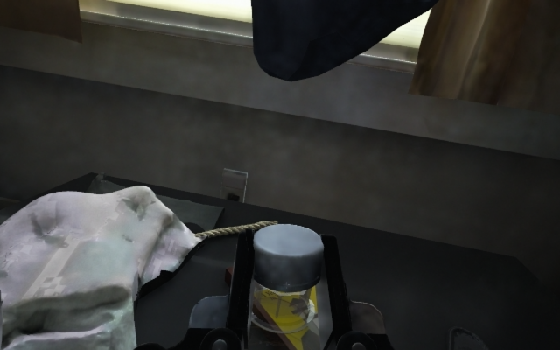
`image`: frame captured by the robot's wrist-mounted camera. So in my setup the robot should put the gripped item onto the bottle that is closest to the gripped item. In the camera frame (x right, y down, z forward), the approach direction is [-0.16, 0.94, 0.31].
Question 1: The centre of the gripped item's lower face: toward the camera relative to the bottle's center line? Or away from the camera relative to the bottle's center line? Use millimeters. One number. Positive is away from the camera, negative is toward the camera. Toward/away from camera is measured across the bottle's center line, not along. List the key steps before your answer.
Lower end at (285, 270), bottle at (284, 276)
Gap along the axis ≈ 2.1 mm
Pushed straight on, it lands at (284, 274)
Its miss has a component of 2.3 px away from the camera
Scale that way ≈ 1.5 px/mm
Offset = 2.3 / 1.5 = 1.5 mm
Answer: 1.5
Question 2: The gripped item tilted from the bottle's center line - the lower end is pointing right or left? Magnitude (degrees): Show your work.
Lower end at (285, 270)
10 mm back along its center line: (287, 247)
If it were straight, that would be at (290, 248)
The difference has a component of 2.7 px left
At about 2.57 px/mm, that's 2.7 / 2.57 = 1.1 mm
Its tail end leans asin(1.1 / 10) = 6° that way, so its lower end points right
Answer: right, 6 degrees
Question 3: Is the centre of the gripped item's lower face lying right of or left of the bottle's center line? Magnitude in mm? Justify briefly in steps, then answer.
Lower end at (285, 270), bottle at (284, 276)
Gap along the axis ≈ 2.1 mm
Pushed straight on, it lands at (284, 274)
Its miss has a component of 0.5 px right
Scale that way ≈ 2.51 px/mm
Offset = 0.5 / 2.51 = 0.2 mm
Answer: right, 0.2 mm
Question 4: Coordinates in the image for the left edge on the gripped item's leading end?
(250, 265)
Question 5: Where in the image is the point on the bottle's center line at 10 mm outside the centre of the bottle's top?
(288, 255)
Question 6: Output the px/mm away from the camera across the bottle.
1.5
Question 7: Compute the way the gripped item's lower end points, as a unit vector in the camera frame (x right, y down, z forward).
[-0.06, 0.96, 0.28]
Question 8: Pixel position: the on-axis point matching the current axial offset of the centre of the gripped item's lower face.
(284, 272)
